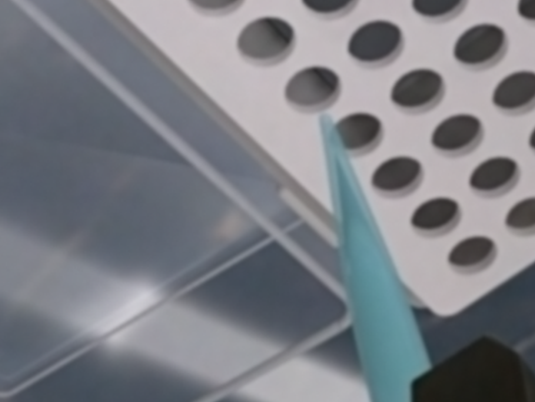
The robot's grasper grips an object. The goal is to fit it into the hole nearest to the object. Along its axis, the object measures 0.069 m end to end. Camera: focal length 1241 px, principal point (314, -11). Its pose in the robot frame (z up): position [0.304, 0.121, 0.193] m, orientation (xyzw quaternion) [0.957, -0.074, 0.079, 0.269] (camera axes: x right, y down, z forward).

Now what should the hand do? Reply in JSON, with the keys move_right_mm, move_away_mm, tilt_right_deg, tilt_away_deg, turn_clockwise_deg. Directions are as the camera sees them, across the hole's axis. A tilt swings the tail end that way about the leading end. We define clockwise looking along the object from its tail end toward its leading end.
{"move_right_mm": -0.3, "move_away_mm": 1.8, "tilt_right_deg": 1, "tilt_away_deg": 0, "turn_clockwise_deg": 0}
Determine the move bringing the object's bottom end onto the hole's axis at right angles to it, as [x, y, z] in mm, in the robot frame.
[0.0, -1.8, 0.0]
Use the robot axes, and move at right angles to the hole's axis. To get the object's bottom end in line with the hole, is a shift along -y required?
Yes
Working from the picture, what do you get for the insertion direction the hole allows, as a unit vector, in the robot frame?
[0.00, 0.00, -1.00]
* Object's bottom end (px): (324, 117)
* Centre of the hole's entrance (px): (313, 90)
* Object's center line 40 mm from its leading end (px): (392, 353)
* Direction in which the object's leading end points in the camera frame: [-0.16, -0.51, 0.85]
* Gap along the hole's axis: 9 mm
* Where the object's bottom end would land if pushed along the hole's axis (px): (312, 79)
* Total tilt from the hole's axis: 2°
